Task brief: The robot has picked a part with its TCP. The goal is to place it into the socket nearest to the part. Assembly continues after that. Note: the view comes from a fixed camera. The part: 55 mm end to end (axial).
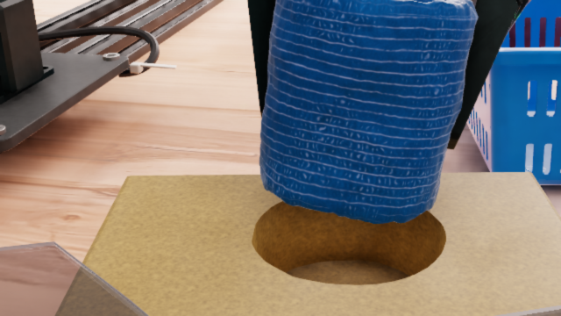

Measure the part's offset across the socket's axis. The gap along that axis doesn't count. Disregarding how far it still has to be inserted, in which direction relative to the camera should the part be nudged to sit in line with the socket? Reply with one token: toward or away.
toward
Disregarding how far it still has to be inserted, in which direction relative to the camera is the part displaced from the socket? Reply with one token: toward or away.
away
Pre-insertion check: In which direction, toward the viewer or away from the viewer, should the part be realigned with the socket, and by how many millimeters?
Toward the viewer, 6.1 mm
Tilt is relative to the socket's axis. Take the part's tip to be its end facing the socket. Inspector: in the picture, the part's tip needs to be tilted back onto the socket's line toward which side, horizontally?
Right
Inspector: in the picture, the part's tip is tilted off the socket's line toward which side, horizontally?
Left
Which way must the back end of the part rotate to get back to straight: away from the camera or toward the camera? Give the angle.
Toward the camera, 5.8°
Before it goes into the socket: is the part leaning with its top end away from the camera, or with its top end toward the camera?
away
